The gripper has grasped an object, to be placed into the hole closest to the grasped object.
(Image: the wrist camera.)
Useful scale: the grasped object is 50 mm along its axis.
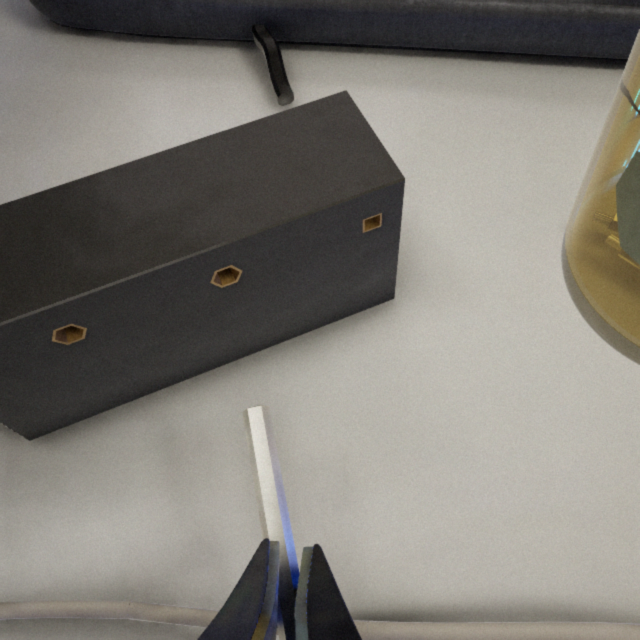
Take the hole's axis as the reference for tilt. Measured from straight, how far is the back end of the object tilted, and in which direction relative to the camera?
8.4°, away from the camera

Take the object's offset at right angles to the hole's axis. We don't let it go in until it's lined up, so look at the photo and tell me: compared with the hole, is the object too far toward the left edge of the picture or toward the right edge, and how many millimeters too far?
Toward the left edge, 4.3 mm

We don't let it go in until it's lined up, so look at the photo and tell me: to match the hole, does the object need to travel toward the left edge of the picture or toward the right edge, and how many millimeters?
Toward the right edge, 4.3 mm

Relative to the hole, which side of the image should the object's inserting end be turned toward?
Left

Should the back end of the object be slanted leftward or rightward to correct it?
It should be slanted rightward.

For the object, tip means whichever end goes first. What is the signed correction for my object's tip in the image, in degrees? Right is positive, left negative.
-10.5°

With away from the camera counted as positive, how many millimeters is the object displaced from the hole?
3.2 mm

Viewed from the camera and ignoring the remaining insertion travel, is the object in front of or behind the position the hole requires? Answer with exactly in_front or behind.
behind
